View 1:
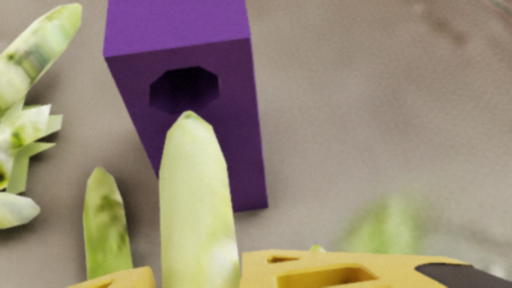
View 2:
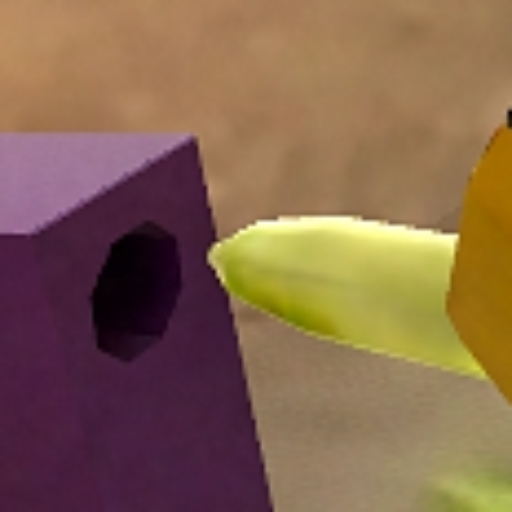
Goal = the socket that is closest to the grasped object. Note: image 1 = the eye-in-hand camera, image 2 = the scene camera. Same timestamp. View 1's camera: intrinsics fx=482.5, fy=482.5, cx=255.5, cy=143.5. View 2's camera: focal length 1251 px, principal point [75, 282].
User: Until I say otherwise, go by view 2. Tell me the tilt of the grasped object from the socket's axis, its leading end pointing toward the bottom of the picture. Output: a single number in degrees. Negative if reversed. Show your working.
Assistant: Leading end at [213, 253]
20 mm back along its center line: [377, 287]
If it were straight, that would be at [374, 266]
The difference has a component of 19.6 px toward the bottom of the picture
At about 9.97 px/mm, that's 19.6 / 9.97 = 2.0 mm
Its back end leans asin(2.0 / 20) = 6° that way, so its leading end points toward the top of the picture
=> -6
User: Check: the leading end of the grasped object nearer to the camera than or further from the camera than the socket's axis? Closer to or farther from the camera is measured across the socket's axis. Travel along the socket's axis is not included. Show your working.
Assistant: View 2: leading end at [213, 253], socket at [138, 291]
View 1: leading end at [187, 113], socket at [184, 91]
Let g be the gap along the axis, d the offset away from view 2's camera, and s the offset downward in view 2
s ≈ -5.2 mm
In view 2 it looks 7.7 mm out along the axis: 0.77 g + 0.64 d + 0.01 s = 7.7
In view 1 it looks 0.6 mm across the axis (right is positive): 0.95 d - 0.32 s = 0.6
Solving: g = 11.0 mm, d = -1.1 mm
=> nearer
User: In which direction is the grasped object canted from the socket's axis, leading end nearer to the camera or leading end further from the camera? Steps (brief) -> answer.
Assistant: If it were straight, the grasped object would be seen about 53° from end-on
It's seen about 57° from end-on
Its back end leans 57 - 53 = 4° further from the camera, so its leading end points nearer to the camera
=> nearer
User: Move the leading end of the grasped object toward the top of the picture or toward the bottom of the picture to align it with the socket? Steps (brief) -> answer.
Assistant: Leading end at [213, 253], socket at [138, 291]
Gap along the axis ≈ 11.1 mm
Pushed straight in, it lands at [136, 246]
Its miss has a component of 44.7 px toward the top of the picture
Scale that way ≈ 8.54 px/mm
Offset = 44.7 / 8.54 = 5.2 mm
=> down
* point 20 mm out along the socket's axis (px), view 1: [187, 163]
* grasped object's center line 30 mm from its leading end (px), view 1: [198, 254]
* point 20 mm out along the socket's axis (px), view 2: [281, 308]
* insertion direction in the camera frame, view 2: [-0.73, -0.08, 0.68]
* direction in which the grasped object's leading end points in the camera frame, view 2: [-0.76, -0.19, 0.62]
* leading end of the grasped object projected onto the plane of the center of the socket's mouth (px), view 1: [186, 74]
